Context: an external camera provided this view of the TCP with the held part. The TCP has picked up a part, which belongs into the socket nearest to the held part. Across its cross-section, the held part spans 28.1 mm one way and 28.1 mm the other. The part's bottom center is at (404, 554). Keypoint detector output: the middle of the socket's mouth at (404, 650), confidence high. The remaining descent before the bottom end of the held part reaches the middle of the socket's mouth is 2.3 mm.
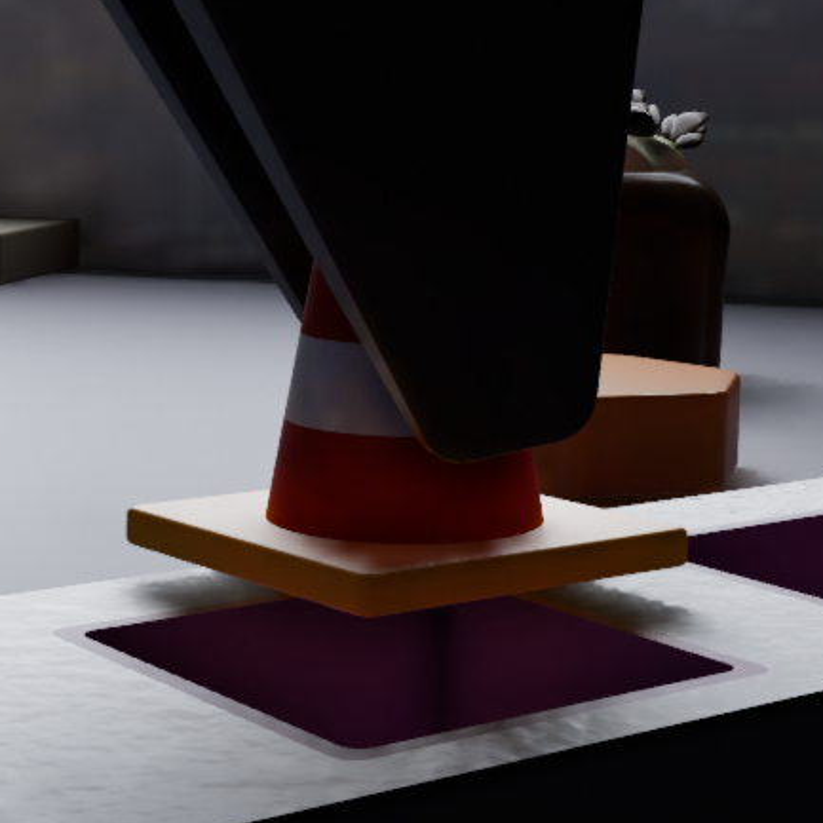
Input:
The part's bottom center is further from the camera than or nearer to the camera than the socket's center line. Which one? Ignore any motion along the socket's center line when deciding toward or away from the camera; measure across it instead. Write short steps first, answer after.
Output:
Bottom at (404, 554), socket at (404, 650)
Gap along the axis ≈ 2.3 mm
Pushed straight in, it lands at (403, 587)
Its miss has a component of 62.5 px further from the camera
Scale that way ≈ 3.82 px/mm
Offset = 62.5 / 3.82 = 16.4 mm
=> further
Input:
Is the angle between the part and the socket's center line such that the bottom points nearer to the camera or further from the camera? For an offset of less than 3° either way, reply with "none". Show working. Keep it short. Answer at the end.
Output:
Bottom at (404, 554)
10 mm back along its center line: (407, 409)
If it were straight, that would be at (408, 409)
The difference has a component of 0.4 px further from the camera
At about 2.32 px/mm, that's 0.4 / 2.32 = 0.2 mm
Its upper end leans asin(0.2 / 10) = 1° that way, so its bottom points nearer to the camera
=> none
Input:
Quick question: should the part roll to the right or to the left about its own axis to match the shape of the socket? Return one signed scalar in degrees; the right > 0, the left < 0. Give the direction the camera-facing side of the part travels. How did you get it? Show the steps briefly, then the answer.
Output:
Across its bottom, its midline runs from (233, 578) to (556, 532)
Matched to the socket, that would run from (231, 578) to (557, 532)
So it's rolled about 1° to the right
=> -1
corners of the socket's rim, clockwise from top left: (76, 632), (443, 574), (742, 668), (353, 751)
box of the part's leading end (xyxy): [119, 502, 694, 620]
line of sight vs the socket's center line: 75°
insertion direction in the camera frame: [-0.03, 1.00, 0.05]
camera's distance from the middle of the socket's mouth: 14.5 cm
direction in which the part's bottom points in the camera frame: [-0.02, 1.00, 0.03]
